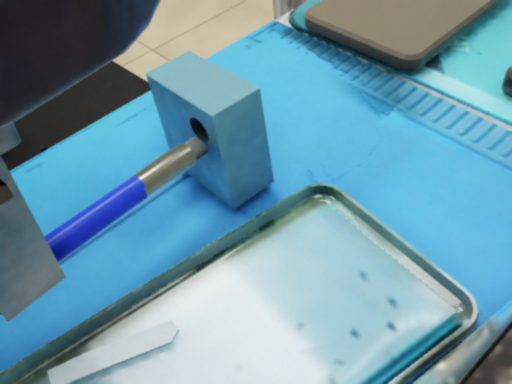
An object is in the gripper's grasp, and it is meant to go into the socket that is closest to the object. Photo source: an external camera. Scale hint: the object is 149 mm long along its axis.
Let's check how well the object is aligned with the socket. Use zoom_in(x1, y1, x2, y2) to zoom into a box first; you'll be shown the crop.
zoom_in(100, 90, 230, 220)
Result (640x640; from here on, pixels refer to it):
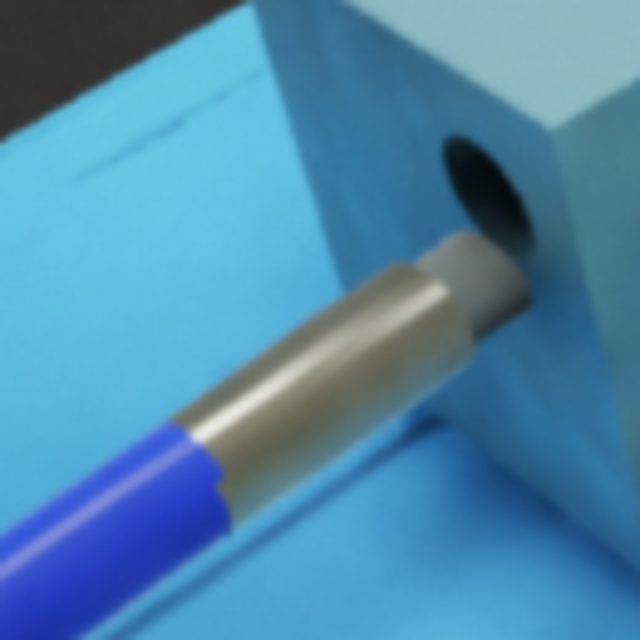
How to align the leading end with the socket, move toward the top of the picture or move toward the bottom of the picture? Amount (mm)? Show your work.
Leading end at (492, 270), socket at (488, 198)
Gap along the axis ≈ 1.8 mm
Pushed straight in, it lands at (512, 258)
Its miss has a component of 63.7 px toward the bottom of the picture
Scale that way ≈ 14.09 px/mm
Offset = 63.7 / 14.09 = 4.5 mm
=> 4.5 mm up
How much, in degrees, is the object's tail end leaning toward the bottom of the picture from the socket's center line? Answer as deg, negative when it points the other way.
3
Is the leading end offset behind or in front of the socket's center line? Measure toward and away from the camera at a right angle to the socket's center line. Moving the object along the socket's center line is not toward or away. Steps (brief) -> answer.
Leading end at (492, 270), socket at (488, 198)
Gap along the axis ≈ 1.8 mm
Pushed straight in, it lands at (512, 258)
Its miss has a component of 10.4 px away from the viewer
Scale that way ≈ 5.2 px/mm
Offset = 10.4 / 5.2 = 2.0 mm
=> Behind
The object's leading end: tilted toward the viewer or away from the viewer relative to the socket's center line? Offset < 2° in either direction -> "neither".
Away
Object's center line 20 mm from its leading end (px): (279, 420)
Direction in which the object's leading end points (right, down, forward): [0.67, -0.55, 0.49]
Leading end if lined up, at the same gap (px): (467, 210)
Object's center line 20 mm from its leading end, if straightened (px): (260, 411)
